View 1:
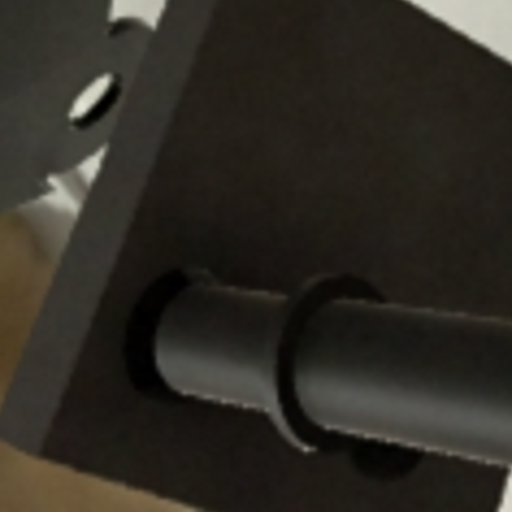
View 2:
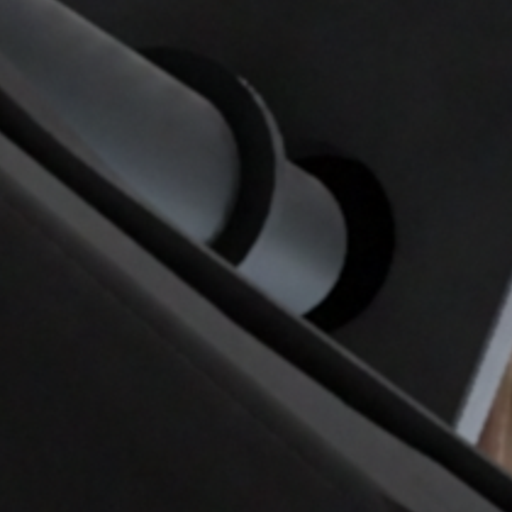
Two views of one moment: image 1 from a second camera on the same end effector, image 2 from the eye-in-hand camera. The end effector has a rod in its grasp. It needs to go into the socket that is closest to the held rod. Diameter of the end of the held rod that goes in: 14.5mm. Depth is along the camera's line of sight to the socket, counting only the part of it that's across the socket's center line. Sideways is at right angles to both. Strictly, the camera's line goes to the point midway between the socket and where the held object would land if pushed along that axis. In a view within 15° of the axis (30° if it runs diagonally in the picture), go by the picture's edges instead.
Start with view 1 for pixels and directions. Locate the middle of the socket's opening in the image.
[180, 336]

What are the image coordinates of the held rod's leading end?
[196, 338]

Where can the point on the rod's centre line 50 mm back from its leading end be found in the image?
[456, 382]

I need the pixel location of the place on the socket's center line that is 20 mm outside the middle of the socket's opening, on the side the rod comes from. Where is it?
[264, 365]

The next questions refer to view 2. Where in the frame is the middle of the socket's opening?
[295, 238]

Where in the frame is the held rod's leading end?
[270, 244]

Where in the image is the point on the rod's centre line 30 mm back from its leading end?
[144, 178]

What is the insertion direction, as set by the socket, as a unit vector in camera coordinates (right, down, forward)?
[0.21, 0.11, 0.97]

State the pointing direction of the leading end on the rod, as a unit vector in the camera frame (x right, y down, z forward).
[0.29, 0.16, 0.94]

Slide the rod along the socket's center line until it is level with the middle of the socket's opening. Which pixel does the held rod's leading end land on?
[286, 251]

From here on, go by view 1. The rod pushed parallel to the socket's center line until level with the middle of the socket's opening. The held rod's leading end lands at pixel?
[173, 330]

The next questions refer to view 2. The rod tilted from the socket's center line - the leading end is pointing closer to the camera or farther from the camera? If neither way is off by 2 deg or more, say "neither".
closer

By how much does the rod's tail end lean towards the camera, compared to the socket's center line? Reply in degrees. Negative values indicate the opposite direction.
-6

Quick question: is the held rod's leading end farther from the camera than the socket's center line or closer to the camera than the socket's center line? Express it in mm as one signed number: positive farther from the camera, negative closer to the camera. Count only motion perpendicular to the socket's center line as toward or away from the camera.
0

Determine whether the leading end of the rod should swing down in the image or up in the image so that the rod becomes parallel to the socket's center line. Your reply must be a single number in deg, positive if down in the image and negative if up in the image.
-1
